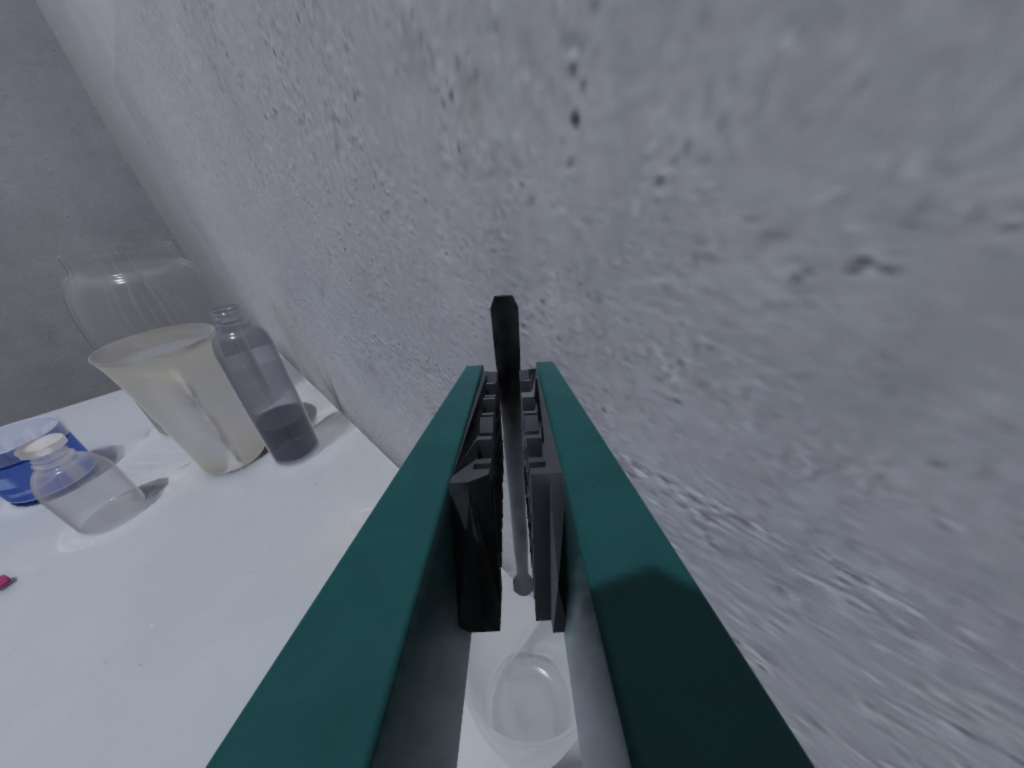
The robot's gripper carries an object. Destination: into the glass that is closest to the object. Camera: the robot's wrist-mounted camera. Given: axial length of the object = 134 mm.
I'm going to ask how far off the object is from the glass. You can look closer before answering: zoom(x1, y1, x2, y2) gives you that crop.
zoom(400, 468, 700, 768)
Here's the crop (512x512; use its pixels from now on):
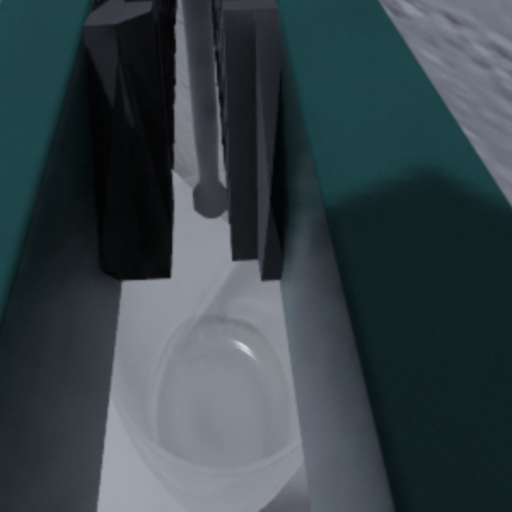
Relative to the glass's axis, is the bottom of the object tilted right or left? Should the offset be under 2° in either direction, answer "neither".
neither
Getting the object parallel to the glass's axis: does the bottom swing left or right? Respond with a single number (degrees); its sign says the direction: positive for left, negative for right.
0
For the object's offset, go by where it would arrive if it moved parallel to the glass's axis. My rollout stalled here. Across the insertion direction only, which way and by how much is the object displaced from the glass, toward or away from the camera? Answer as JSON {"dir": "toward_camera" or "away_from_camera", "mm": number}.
{"dir": "away_from_camera", "mm": 5}
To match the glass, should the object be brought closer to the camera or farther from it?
Closer
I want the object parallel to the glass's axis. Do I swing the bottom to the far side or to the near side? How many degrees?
2° to the near side
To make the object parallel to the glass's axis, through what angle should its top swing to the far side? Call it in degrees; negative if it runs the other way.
2
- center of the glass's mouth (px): [218, 297]
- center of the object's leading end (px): [211, 216]
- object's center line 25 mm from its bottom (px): [208, 166]
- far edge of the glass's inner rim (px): [212, 176]
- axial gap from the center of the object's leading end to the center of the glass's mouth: 33 mm
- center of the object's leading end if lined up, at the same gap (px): [216, 240]
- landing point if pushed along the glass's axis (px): [214, 274]
